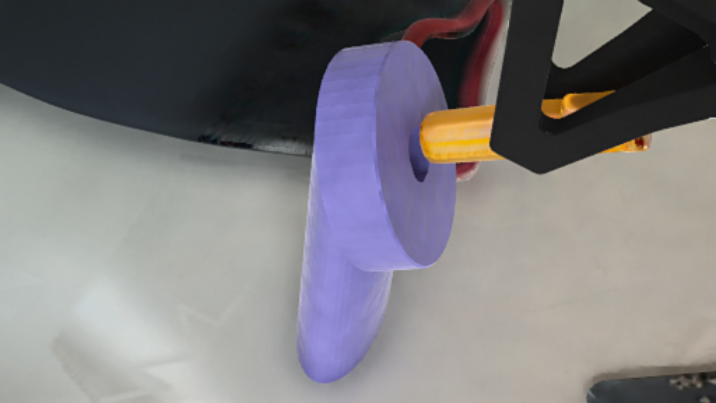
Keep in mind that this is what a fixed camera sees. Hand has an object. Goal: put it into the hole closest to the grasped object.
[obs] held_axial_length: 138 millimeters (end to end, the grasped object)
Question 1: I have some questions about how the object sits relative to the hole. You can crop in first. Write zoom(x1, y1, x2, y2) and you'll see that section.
zoom(330, 100, 500, 270)
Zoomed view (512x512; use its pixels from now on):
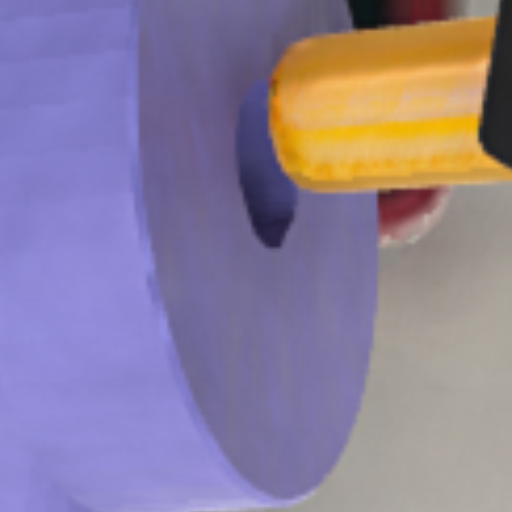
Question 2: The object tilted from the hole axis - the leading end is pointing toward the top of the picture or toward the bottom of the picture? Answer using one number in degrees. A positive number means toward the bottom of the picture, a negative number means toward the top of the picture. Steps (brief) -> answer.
Leading end at (284,118)
10 mm back along its center line: (402,107)
If it were straight, that would be at (402,106)
The difference has a component of 1.2 px toward the bottom of the picture
At about 12.52 px/mm, that's 1.2 / 12.52 = 0.1 mm
Its rear end leans asin(0.1 / 10) = 1° that way, so its leading end points toward the top of the picture
Answer: -1
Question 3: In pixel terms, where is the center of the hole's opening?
(267,164)
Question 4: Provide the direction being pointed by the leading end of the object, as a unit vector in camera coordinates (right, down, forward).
[-0.92, 0.07, 0.38]
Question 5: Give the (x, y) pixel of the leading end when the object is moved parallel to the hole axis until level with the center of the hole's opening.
(275,119)
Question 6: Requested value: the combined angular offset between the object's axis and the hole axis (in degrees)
1 degree
